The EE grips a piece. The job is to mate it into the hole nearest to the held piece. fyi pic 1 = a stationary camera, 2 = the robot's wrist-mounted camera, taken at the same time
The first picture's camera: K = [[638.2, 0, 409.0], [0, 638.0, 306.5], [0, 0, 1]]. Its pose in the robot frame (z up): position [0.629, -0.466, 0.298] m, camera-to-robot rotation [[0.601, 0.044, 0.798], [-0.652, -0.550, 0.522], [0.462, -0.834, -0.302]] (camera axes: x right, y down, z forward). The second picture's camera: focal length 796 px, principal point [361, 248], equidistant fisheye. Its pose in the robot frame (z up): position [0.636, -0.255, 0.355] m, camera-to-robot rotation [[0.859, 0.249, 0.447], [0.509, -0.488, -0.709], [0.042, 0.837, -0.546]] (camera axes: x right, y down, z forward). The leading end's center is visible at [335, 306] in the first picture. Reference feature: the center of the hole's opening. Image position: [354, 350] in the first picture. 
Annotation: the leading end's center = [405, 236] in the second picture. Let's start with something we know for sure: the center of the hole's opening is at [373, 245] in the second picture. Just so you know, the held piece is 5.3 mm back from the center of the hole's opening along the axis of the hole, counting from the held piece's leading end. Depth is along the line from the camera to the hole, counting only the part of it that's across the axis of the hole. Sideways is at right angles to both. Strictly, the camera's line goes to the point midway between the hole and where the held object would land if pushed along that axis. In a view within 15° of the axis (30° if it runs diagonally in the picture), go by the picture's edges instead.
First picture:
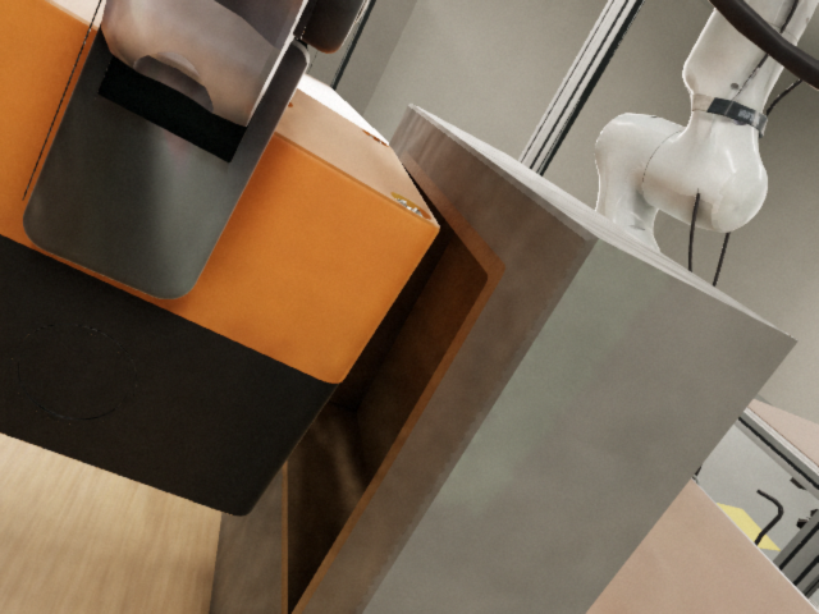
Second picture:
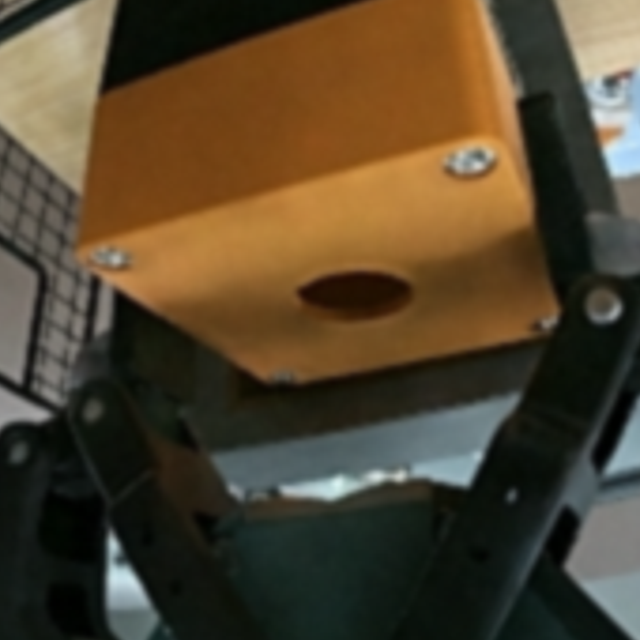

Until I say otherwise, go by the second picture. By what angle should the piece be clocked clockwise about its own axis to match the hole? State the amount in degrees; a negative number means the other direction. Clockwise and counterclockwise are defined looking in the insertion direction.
-0.9

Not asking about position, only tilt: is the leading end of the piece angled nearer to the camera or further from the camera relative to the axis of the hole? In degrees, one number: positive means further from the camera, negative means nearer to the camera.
+4.9

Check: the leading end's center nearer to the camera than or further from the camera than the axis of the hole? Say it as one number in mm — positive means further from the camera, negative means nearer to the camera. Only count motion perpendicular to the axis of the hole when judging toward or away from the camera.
-8

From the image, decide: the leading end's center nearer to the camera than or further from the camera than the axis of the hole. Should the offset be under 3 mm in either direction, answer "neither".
Nearer

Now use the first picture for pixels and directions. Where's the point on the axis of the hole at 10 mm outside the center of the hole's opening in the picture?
[310, 334]

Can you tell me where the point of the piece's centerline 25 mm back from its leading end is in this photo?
[228, 252]

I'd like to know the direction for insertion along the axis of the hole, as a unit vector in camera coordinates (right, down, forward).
[0.87, 0.36, 0.33]

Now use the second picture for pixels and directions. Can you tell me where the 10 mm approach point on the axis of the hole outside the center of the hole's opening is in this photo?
[357, 225]

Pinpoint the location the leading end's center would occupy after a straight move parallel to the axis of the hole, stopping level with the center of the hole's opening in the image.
[413, 247]

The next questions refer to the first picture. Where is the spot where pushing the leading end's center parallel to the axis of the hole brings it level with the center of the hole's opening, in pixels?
[357, 314]

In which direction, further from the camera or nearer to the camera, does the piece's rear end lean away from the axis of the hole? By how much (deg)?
0.4° nearer
